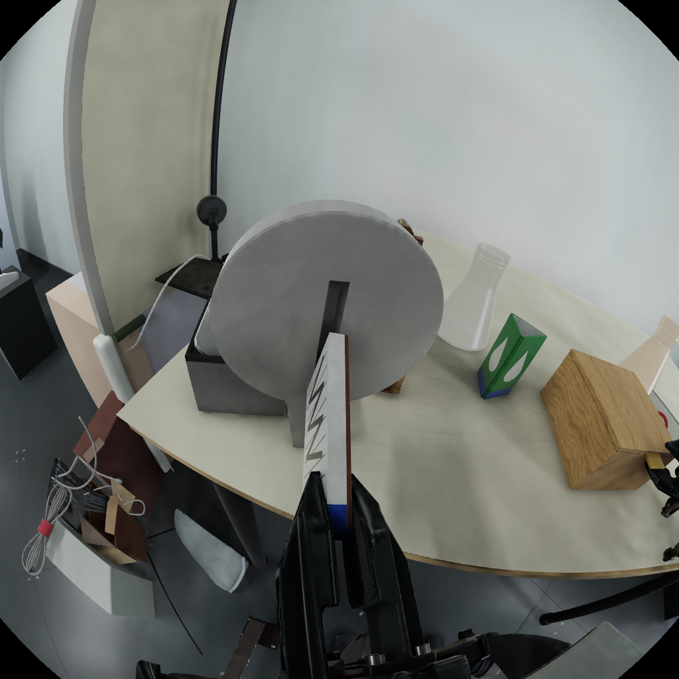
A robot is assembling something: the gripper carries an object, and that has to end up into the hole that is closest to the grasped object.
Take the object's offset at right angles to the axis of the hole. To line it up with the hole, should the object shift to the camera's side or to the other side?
the camera's side
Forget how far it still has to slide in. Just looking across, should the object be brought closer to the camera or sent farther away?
closer
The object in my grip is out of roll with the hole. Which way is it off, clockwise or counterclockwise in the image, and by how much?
Clockwise, by 5°.
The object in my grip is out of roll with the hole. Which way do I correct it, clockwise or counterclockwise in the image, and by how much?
Counterclockwise, by 5°.
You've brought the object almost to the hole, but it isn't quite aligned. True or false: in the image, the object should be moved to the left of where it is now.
False
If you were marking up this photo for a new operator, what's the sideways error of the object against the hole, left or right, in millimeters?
Left, 5.5 mm
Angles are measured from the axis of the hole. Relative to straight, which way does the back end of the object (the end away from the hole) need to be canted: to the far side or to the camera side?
Camera side
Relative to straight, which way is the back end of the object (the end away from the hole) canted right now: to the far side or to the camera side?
Far side
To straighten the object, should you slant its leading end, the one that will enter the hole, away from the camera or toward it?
away
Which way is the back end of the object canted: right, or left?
It's canted left.
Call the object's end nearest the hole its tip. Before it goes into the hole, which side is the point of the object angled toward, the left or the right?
It's angled toward the right.
